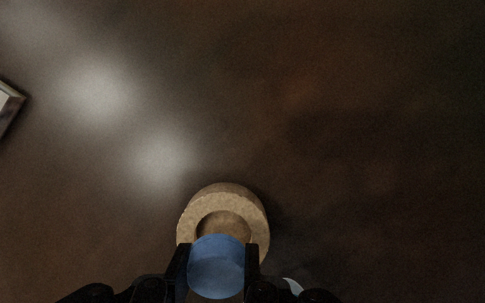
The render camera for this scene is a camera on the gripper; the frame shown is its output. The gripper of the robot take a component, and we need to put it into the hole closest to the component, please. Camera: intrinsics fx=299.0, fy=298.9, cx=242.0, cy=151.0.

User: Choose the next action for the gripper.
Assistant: Swing the component's rear end 17° toward the viewer, pivoting on its leading end. Then slide it straight in.
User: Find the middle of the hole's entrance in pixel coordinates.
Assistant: (223, 238)
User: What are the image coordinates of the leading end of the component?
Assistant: (218, 255)
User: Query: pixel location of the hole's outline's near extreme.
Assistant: (227, 210)
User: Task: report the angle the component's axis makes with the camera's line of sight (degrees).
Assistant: 44°
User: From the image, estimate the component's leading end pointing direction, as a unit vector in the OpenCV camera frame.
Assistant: [0.02, -0.42, 0.91]
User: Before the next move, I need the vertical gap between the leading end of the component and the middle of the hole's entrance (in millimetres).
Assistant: 26.4 mm
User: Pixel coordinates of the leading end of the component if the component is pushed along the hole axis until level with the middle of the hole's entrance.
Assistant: (221, 235)
